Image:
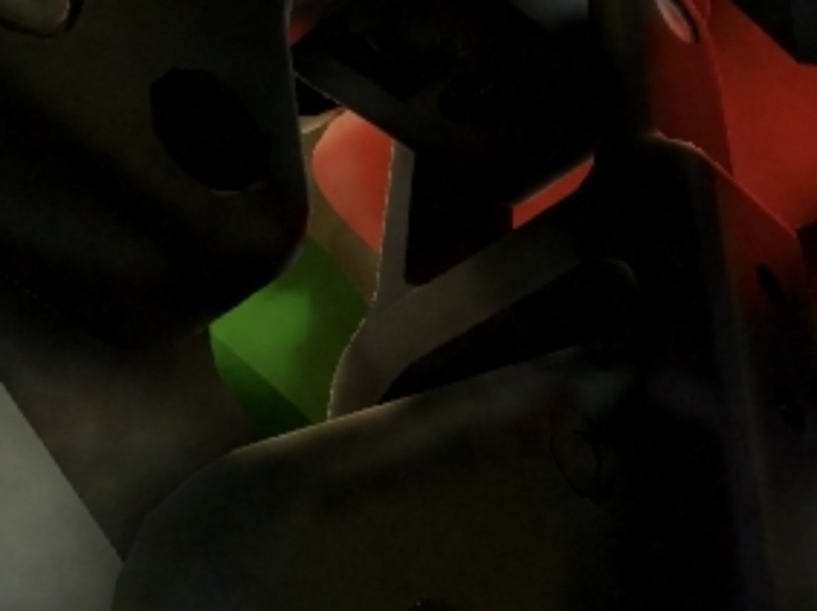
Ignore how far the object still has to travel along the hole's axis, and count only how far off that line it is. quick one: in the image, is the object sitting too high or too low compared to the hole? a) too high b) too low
a

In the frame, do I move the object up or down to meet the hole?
down

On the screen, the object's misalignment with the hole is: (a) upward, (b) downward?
(a) upward

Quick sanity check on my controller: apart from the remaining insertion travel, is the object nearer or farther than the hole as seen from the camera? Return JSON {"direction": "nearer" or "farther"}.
{"direction": "farther"}

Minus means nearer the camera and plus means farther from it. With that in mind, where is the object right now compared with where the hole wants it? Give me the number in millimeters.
+27.4 mm

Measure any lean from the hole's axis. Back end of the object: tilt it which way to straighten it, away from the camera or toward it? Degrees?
Away from the camera, 4°
